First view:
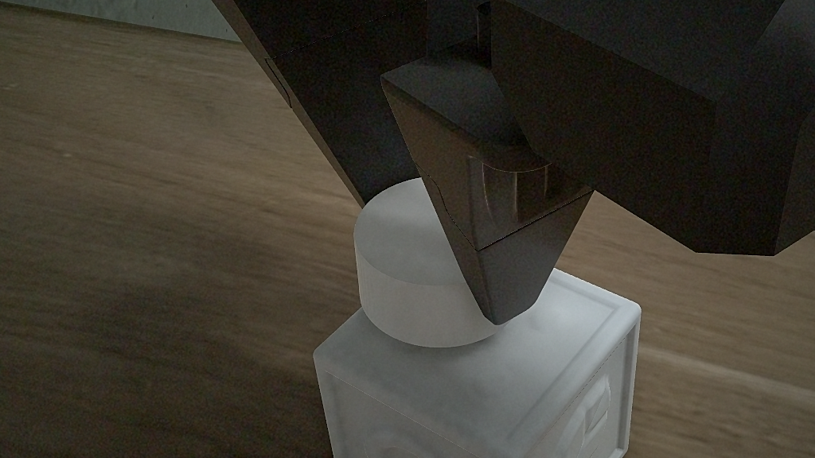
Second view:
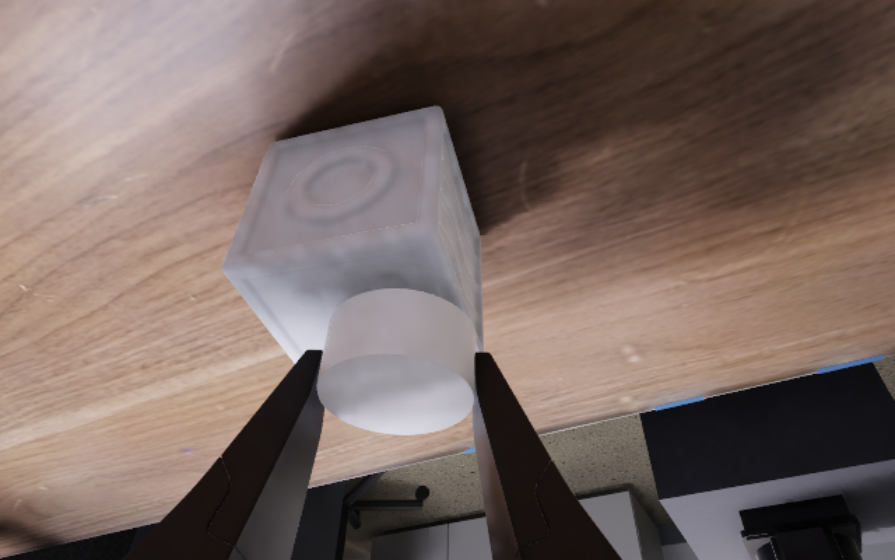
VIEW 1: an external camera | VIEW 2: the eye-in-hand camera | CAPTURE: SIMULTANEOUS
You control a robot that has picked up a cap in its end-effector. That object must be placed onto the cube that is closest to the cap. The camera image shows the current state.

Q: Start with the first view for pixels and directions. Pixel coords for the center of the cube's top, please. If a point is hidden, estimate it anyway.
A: (477, 327)
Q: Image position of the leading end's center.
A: (441, 287)
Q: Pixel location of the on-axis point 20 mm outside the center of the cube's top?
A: (474, 260)
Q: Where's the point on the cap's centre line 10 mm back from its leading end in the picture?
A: (440, 254)
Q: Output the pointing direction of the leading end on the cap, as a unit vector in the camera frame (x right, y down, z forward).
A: [0.05, 0.76, 0.64]
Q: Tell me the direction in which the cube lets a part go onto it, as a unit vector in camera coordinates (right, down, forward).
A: [0.08, 0.76, 0.64]
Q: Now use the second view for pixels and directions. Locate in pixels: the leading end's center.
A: (402, 335)
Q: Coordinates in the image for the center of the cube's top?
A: (363, 321)
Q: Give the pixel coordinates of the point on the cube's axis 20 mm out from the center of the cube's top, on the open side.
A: (353, 388)
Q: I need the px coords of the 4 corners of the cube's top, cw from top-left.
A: (216, 268), (435, 228), (485, 365), (310, 388)
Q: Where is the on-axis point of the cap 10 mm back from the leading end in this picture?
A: (398, 369)
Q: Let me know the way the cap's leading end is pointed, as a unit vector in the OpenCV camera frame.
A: [0.04, -0.75, 0.66]
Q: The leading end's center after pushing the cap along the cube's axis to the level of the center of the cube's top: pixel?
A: (403, 318)
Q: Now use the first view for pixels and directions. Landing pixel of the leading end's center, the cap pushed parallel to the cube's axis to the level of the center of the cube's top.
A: (443, 305)
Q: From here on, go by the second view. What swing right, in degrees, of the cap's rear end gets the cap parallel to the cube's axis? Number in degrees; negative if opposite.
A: 1
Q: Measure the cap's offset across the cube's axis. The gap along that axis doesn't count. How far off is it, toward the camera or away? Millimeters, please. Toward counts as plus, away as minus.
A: +2.8 mm
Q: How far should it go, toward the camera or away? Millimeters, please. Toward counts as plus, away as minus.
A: -2.8 mm
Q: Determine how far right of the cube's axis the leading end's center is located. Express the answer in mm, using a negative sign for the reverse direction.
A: 10.2
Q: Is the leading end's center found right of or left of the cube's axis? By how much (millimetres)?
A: 10.2 mm right
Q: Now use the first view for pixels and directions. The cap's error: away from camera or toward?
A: Away from the camera.
